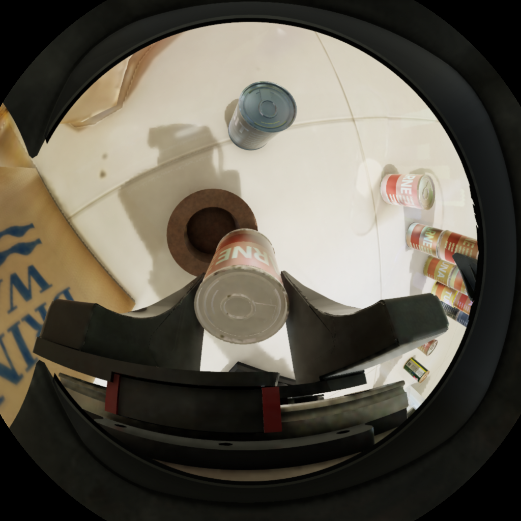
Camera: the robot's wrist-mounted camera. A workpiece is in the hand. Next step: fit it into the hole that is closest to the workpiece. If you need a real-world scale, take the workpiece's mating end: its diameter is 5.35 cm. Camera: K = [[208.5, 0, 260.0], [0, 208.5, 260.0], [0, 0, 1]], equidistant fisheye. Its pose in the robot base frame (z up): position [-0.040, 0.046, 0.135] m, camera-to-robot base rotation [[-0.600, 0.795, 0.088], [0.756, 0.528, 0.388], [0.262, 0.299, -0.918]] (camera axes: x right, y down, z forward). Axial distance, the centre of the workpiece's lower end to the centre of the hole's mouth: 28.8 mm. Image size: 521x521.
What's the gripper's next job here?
Swing the workpiece's rear end 13° right and 4° up in the image, pivoting on its leading end. Move the workpiece 26.8 mm left and 16.1 mm up in the image. Then push it straight in.

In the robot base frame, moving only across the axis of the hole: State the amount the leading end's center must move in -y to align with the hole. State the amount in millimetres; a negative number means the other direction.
+31.0

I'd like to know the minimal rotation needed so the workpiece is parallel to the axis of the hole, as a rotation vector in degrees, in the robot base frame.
[-7, -11, 0]

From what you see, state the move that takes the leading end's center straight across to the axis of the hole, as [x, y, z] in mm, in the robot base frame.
[4.0, -31.0, 0.0]

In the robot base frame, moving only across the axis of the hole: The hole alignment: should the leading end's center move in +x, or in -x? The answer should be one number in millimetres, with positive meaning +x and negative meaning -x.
+4.0

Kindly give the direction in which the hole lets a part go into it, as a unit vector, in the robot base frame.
[0.00, 0.00, -1.00]

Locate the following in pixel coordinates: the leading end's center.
(245, 257)

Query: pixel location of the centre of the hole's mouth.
(212, 235)

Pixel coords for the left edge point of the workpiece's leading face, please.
(215, 257)

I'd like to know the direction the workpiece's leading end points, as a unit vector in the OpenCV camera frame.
[-0.04, -0.38, 0.92]

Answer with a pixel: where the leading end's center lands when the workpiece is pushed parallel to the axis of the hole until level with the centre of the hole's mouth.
(239, 249)

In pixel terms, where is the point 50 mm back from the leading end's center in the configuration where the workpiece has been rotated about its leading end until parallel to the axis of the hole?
(259, 278)

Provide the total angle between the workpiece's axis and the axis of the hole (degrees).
13°
